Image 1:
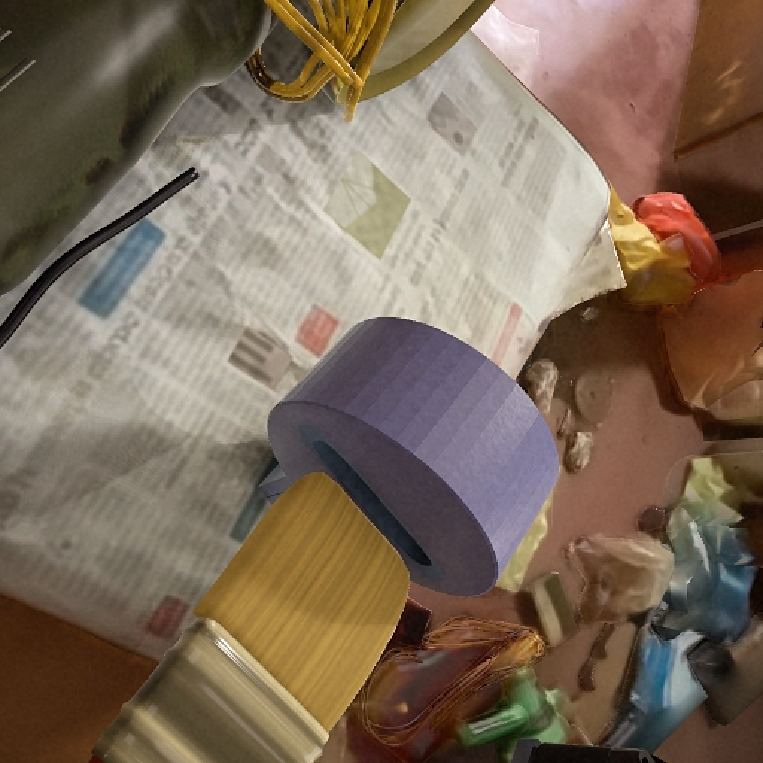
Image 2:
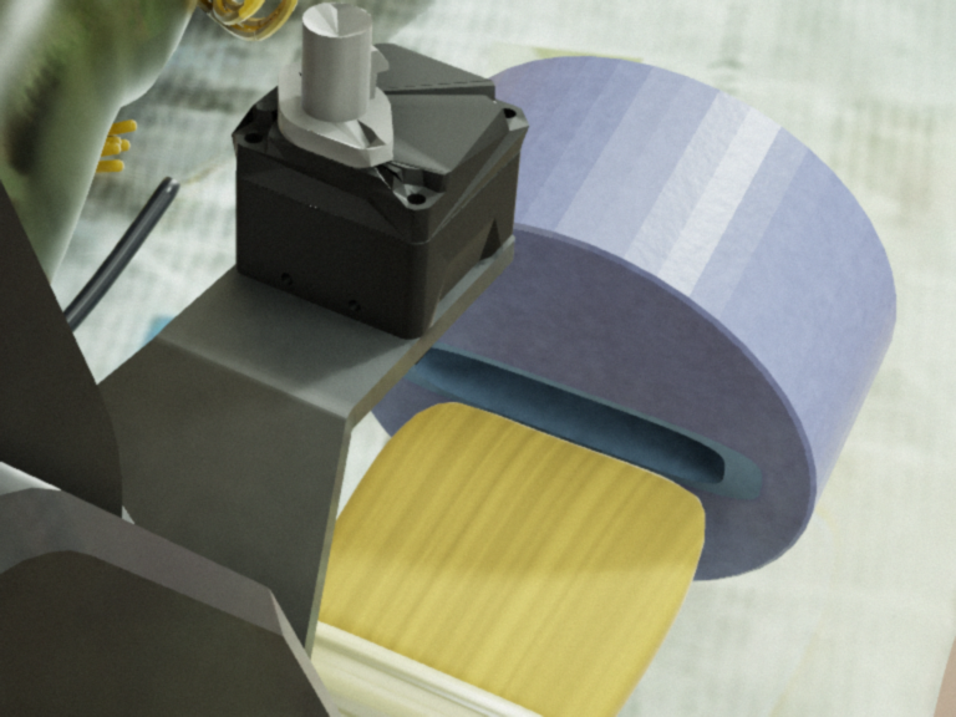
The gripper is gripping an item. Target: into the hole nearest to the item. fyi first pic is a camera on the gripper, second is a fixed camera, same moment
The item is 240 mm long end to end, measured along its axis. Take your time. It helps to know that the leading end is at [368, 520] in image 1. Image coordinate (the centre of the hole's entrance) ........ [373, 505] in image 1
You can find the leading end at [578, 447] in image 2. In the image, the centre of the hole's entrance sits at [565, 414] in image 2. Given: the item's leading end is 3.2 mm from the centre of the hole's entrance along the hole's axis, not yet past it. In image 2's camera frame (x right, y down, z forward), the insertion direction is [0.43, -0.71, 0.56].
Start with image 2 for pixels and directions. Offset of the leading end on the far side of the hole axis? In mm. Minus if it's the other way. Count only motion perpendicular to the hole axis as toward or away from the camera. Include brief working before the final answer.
Image 2: leading end at [578, 447], hole at [565, 414]
Image 1: leading end at [368, 520], hole at [373, 505]
Let g be the gap along the axis, d the offset away from image 2's camera, and s the offset to the right in image 2
s ≈ 4.8 mm
In image 2 it looks 4.1 mm out along the axis: 0.83 g + 0.55 d = 4.1
In image 1 it looks 1.8 mm across the axis (right is positive): -0.67 d + 0.74 s = 1.8
Solving: g = 3.2 mm, d = 2.6 mm
=> 2.6
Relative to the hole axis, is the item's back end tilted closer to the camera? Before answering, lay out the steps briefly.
If it were straight, the item would be seen about 57° from end-on
It's seen about 50° from end-on
Its back end leans 57 - 50 = 7° closer to the camera, so its leading end points farther from the camera
=> Yes
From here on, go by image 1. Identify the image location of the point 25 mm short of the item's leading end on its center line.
[328, 578]
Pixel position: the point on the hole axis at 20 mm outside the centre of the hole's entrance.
[337, 551]
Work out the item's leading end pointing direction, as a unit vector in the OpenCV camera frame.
[0.50, -0.62, 0.61]
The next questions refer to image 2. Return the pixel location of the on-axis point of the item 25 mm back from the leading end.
[517, 542]
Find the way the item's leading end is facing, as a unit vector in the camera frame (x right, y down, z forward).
[0.44, -0.62, 0.65]
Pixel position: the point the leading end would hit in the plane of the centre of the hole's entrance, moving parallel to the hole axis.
[585, 434]
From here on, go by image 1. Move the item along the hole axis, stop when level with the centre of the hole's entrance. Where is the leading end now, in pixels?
[374, 513]
